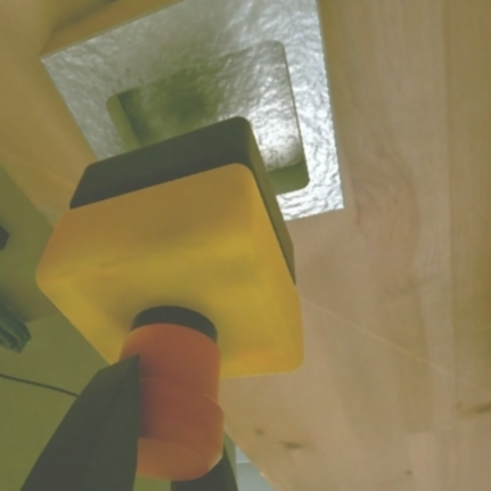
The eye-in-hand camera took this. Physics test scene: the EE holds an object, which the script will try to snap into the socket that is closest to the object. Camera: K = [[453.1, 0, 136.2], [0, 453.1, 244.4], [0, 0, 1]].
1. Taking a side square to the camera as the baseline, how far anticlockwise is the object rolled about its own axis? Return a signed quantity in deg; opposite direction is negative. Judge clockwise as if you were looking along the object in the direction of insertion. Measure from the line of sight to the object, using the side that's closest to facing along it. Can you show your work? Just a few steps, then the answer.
Across its leading end, its midline runs from (122, 223) to (272, 185)
Square to the camera, that would run from (113, 194) to (272, 218)
So it's rolled about 29° anticlockwise
=> 29
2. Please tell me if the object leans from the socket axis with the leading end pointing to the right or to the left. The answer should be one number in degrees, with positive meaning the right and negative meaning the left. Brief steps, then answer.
Leading end at (191, 206)
50 mm back along its center line: (177, 293)
If it were straight, that would be at (191, 297)
The difference has a component of 13.4 px to the left
At about 2.77 px/mm, that's 13.4 / 2.77 = 4.8 mm
Its rear end leans asin(4.8 / 50) = 6° that way, so its leading end points to the right
=> 6
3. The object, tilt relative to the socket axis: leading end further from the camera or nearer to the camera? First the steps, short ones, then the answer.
Leading end at (191, 206)
50 mm back along its center line: (177, 293)
If it were straight, that would be at (191, 297)
The difference has a component of 3.2 px nearer to the camera
At about 1.69 px/mm, that's 3.2 / 1.69 = 1.9 mm
Its rear end leans asin(1.9 / 50) = 2° that way, so its leading end points further from the camera
=> further
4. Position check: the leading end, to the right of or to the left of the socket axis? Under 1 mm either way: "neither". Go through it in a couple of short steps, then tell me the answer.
Leading end at (191, 206), socket at (212, 145)
Gap along the axis ≈ 30.3 mm
Pushed straight in, it lands at (192, 164)
Its miss has a component of 20.6 px to the left
Scale that way ≈ 2.13 px/mm
Offset = 20.6 / 2.13 = 9.7 mm
=> left
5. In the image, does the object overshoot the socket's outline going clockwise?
No.
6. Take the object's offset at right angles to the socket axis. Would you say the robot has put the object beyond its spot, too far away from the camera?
Yes
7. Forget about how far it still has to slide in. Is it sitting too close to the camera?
No
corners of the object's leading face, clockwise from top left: (84, 163), (246, 110), (293, 246), (153, 272)
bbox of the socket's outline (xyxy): [101, 34, 311, 222]
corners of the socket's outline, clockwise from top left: (101, 99), (282, 34), (311, 187), (164, 222)
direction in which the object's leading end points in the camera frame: [0.19, -0.69, 0.69]
